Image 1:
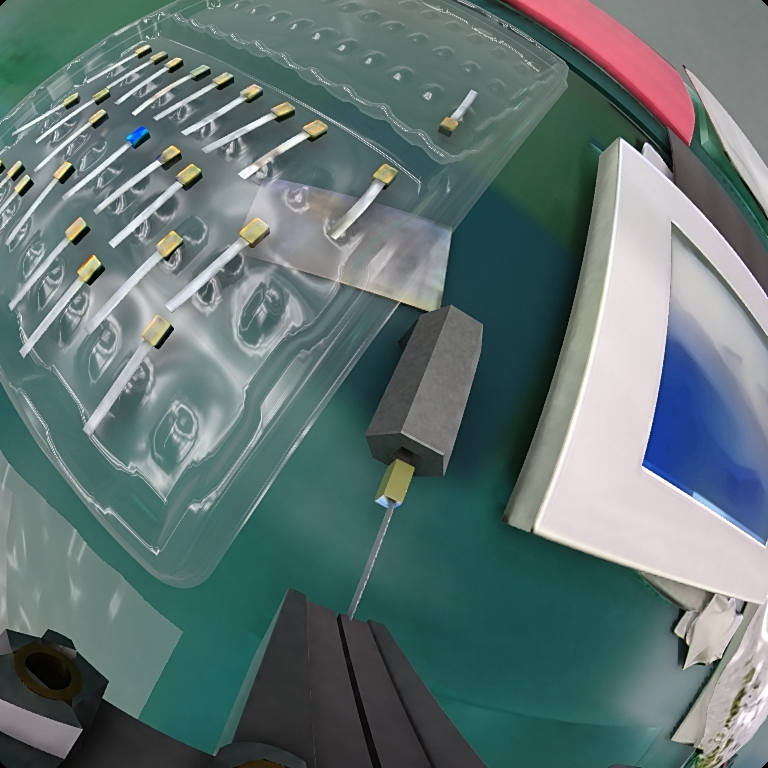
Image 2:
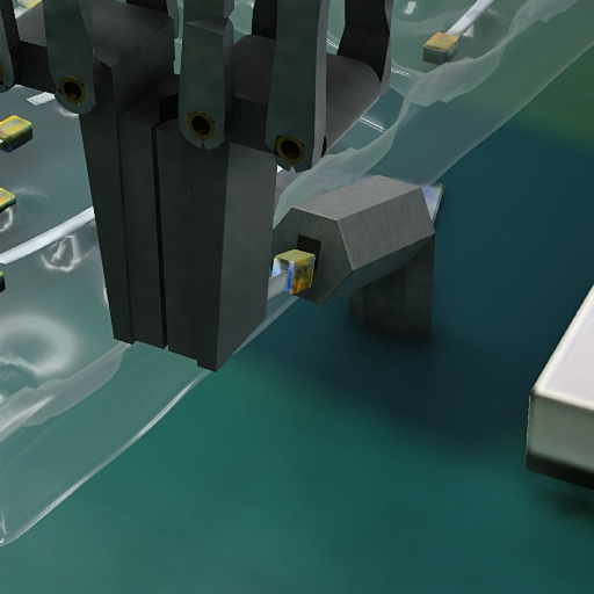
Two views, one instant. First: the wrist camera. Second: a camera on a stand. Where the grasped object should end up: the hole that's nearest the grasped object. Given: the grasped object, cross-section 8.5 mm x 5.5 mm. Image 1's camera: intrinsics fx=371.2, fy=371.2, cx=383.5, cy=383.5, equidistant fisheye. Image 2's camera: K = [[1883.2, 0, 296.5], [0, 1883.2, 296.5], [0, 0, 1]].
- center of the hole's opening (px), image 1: (405, 456)
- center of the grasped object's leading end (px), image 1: (401, 466)
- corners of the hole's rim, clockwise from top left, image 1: (389, 456), (401, 446), (422, 457), (408, 466)
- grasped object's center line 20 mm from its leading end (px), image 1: (375, 531)
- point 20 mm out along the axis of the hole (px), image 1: (378, 522)
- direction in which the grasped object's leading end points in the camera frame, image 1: [0.34, -0.73, 0.60]
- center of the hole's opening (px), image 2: (306, 255)
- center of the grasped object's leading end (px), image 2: (303, 268)
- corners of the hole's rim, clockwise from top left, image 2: (298, 234), (321, 241), (315, 277), (292, 270)
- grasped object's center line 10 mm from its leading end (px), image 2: (285, 274)
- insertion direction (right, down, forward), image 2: [0.45, -0.21, 0.87]
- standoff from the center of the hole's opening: 2.1 mm
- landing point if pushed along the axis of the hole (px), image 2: (307, 266)
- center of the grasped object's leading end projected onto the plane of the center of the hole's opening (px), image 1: (403, 460)

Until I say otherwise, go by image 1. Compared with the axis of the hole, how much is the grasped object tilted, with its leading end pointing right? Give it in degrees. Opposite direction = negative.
-1

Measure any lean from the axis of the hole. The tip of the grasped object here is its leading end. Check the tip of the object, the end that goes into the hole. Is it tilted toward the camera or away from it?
Away from it

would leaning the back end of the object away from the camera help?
yes

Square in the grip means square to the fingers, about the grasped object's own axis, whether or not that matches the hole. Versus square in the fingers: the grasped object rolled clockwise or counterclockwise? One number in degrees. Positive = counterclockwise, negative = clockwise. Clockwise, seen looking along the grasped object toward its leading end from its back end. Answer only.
1

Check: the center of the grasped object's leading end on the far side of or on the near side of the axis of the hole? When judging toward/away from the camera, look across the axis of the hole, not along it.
far side

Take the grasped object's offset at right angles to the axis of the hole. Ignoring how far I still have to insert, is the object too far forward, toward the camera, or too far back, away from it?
It's too far back.
